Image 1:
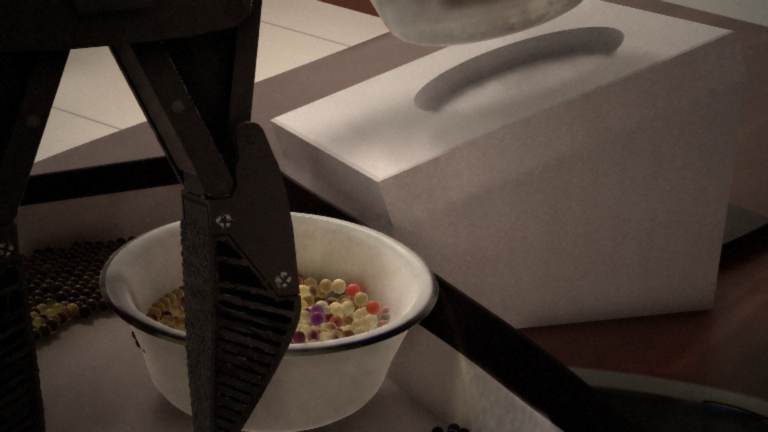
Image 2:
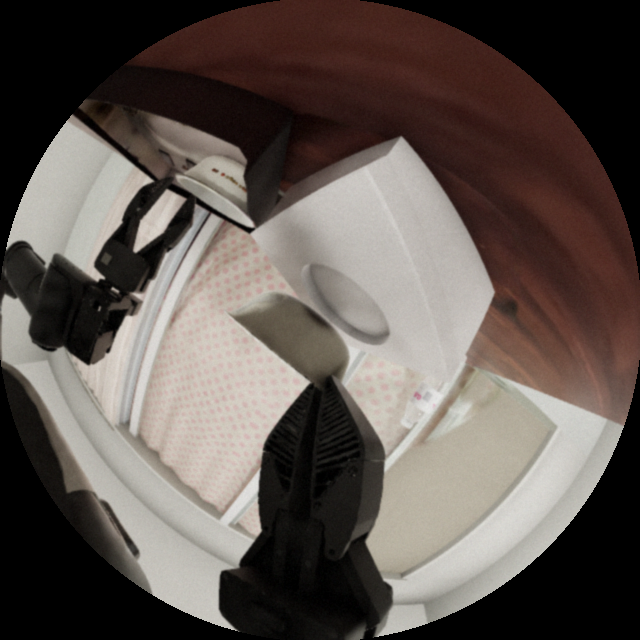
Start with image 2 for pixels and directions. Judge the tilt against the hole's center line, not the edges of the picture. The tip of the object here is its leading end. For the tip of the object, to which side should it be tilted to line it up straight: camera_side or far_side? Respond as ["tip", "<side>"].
["tip", "far_side"]

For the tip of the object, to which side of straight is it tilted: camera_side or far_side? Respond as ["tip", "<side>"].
["tip", "camera_side"]

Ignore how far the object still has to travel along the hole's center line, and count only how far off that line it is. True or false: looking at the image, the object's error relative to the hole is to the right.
False

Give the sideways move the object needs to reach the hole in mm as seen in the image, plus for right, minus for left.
+11 mm

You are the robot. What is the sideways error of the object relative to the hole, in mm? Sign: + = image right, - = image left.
-11 mm

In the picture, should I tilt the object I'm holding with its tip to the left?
No

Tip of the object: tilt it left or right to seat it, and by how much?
Right by 3.9°

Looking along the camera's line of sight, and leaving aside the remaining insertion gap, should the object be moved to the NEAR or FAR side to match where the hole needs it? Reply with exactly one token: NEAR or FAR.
NEAR
